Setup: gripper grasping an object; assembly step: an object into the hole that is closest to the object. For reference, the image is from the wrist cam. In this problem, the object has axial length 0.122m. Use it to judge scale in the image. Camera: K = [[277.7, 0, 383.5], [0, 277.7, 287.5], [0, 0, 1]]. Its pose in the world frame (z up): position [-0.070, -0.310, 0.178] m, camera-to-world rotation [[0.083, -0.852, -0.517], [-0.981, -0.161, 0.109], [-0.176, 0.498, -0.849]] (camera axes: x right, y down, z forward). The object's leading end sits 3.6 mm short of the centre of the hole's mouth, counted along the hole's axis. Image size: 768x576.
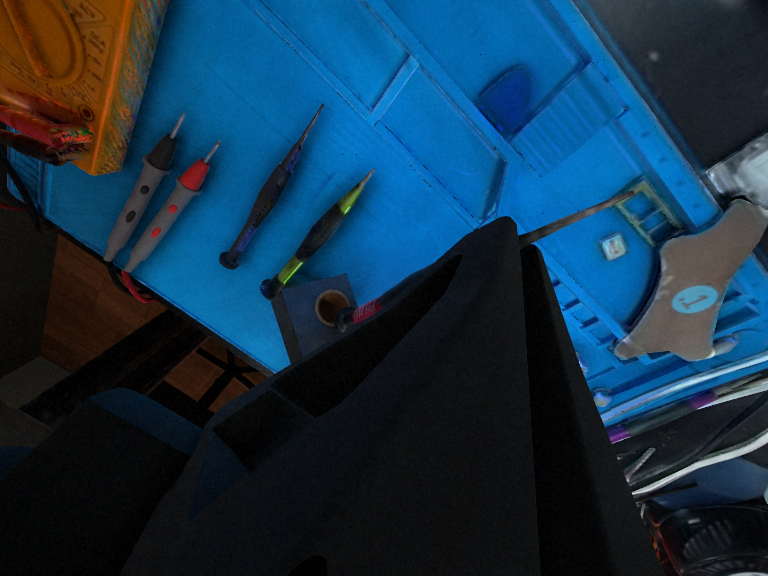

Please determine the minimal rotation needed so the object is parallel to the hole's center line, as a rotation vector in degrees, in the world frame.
[-4, -4, 1]
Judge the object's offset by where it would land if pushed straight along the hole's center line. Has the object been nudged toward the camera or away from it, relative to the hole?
Away from it
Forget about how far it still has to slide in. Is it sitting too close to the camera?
No
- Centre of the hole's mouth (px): [333, 307]
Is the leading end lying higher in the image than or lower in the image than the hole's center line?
Lower
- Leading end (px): [345, 322]
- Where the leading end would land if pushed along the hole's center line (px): [343, 323]
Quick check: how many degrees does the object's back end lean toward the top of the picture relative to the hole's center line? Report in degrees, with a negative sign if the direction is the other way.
2
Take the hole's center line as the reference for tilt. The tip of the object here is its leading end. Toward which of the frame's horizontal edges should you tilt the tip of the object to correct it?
Toward the top edge
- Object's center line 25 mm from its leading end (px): [368, 311]
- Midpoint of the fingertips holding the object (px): [502, 241]
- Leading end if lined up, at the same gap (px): [335, 306]
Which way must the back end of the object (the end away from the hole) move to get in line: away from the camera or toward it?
Toward it
